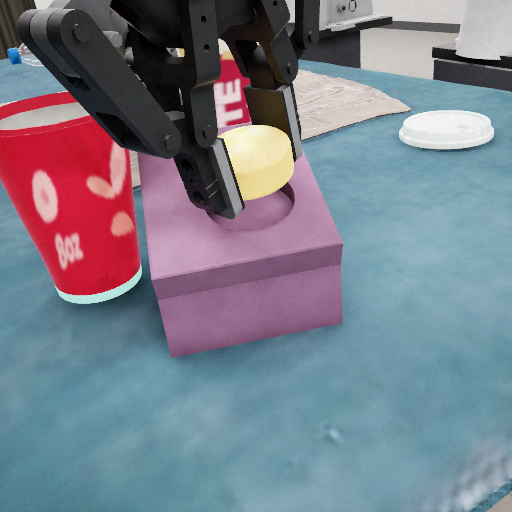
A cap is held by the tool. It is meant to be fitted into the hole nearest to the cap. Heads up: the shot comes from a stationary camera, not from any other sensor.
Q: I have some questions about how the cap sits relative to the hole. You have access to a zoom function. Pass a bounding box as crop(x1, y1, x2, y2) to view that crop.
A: crop(160, 100, 330, 270)
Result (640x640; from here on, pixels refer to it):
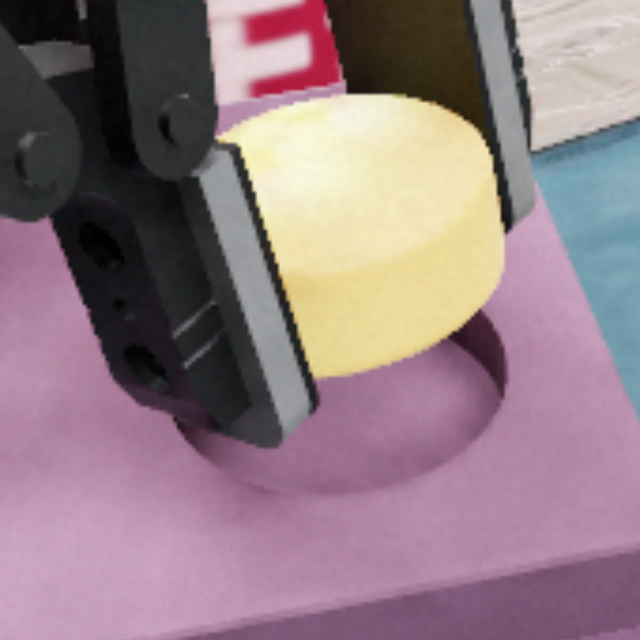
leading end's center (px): (348,290)
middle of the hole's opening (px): (336,371)
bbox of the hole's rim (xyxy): [165, 259, 507, 495]
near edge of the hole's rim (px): (344,497)
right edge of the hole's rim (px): (507,360)
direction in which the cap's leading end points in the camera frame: [0.17, 0.72, 0.67]
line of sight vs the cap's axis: 56.1°
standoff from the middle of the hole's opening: 15.8 mm
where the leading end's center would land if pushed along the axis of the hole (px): (354,382)
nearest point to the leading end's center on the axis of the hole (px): (330,279)
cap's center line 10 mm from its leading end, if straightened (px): (345,226)

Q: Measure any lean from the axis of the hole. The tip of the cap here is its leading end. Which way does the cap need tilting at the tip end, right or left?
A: Left

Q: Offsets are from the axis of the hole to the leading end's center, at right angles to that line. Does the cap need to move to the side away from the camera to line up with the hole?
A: Yes

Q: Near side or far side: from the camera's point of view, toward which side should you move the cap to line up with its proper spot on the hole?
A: Far side

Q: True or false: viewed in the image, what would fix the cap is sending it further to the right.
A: False

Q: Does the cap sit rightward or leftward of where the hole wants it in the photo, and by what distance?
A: Rightward, 2.2 mm

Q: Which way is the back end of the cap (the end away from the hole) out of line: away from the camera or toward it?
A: Away from the camera

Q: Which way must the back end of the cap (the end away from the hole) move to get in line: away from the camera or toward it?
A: Toward it
